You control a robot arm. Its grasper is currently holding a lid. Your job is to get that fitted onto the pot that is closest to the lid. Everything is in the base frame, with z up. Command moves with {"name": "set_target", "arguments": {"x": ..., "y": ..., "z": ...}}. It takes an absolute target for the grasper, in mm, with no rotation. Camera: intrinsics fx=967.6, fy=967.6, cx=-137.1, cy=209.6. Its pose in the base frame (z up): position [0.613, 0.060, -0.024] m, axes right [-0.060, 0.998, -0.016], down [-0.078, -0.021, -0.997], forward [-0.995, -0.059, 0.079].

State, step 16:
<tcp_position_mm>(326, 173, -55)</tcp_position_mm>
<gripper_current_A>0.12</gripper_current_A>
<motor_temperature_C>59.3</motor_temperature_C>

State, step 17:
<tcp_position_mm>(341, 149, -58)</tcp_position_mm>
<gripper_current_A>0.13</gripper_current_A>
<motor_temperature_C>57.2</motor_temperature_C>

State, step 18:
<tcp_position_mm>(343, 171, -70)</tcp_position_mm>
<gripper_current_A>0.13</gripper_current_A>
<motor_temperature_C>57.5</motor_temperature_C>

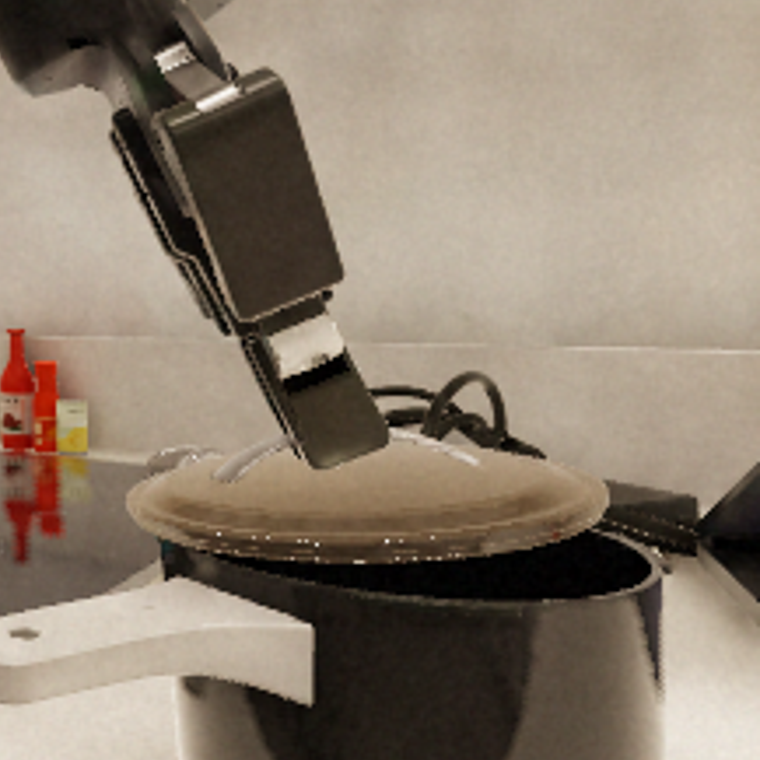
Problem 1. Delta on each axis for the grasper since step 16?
(17, -2, -15)
